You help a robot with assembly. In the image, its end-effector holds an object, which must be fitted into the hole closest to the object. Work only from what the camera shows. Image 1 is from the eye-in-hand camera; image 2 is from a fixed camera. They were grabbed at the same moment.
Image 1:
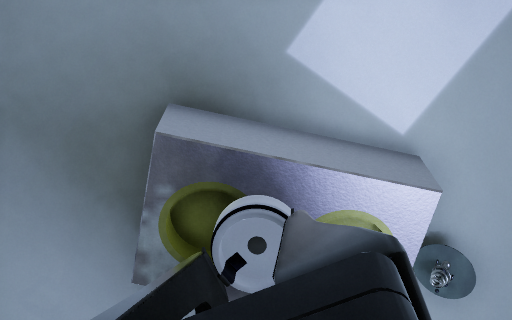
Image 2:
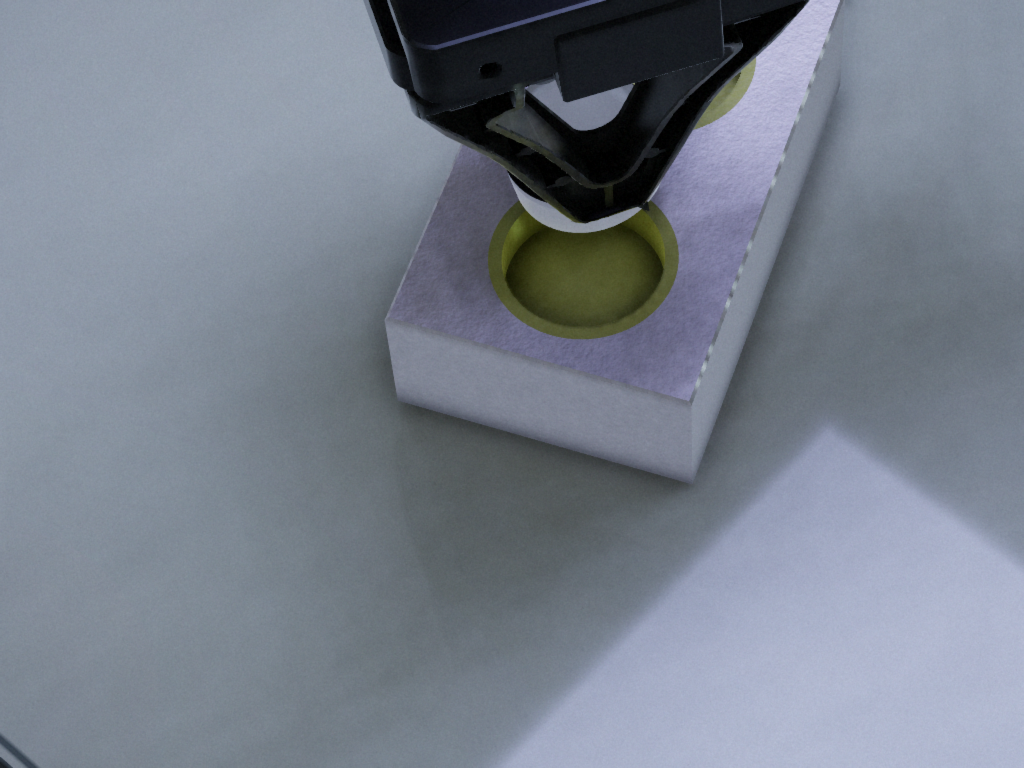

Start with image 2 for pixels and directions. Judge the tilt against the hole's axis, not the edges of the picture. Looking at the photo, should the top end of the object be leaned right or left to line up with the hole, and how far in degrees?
Right, 11°

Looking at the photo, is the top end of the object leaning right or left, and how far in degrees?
Left, 11°

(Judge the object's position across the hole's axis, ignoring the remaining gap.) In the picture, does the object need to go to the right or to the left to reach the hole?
It needs to go to the left.

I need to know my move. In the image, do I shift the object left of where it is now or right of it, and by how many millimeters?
Left of it, 2.1 mm

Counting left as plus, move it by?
2.1 mm

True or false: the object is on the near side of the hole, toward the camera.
False

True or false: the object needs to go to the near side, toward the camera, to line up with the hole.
True

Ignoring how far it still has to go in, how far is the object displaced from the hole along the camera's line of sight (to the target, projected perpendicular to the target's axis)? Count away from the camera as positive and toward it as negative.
+14.9 mm
